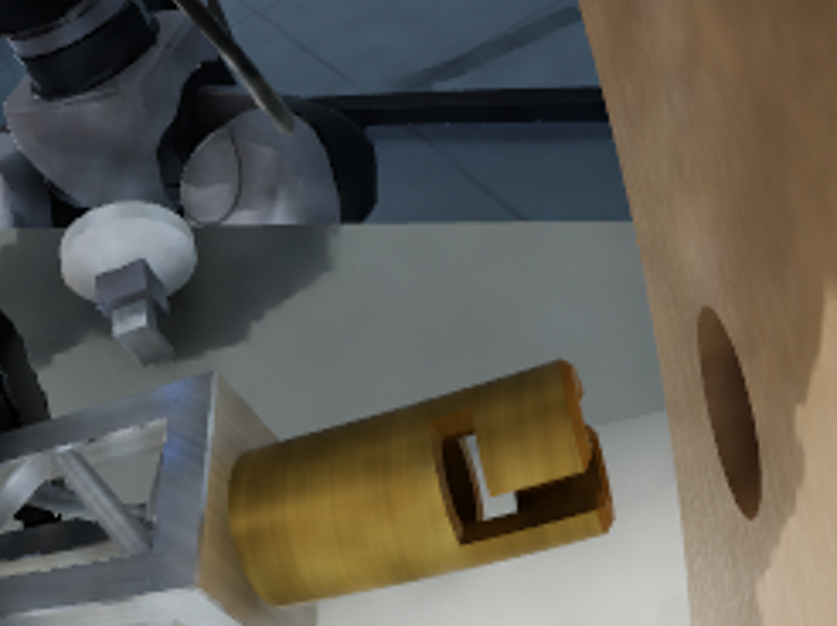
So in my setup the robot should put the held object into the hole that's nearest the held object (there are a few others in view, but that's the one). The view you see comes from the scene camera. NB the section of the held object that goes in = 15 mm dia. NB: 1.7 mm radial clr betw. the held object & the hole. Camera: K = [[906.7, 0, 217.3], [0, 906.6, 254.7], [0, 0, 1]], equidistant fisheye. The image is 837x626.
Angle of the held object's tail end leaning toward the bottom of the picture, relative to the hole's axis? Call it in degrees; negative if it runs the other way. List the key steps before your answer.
Leading end at (594, 443)
50 mm back along its center line: (93, 563)
If it were straight, that would be at (54, 542)
The difference has a component of 26.2 px toward the bottom of the picture
At about 9.99 px/mm, that's 26.2 / 9.99 = 2.6 mm
Its tail end leans asin(2.6 / 50) = 3° that way, so its leading end points toward the top of the picture
Answer: 3
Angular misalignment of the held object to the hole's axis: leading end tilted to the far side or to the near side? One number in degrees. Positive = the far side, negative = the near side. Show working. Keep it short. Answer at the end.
If it were straight, the held object would be seen about 87° from end-on
It's seen about 94° from end-on
Its tail end leans 94 - 87 = 7° to the far side, so its leading end points to the near side
Answer: -7
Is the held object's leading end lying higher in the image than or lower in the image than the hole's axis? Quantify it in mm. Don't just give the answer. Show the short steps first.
Leading end at (594, 443), hole at (728, 413)
Gap along the axis ≈ 11.9 mm
Pushed straight in, it lands at (731, 407)
Its miss has a component of 4.7 px toward the top of the picture
Scale that way ≈ 12.04 px/mm
Offset = 4.7 / 12.04 = 0.4 mm
Answer: 0.4 mm higher
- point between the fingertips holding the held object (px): (30, 621)
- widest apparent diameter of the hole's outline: 219 px
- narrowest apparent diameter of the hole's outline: 44 px
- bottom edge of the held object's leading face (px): (616, 531)
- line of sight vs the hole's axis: 78°
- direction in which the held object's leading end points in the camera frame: [0.86, -0.32, -0.39]
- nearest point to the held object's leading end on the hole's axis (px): (594, 447)
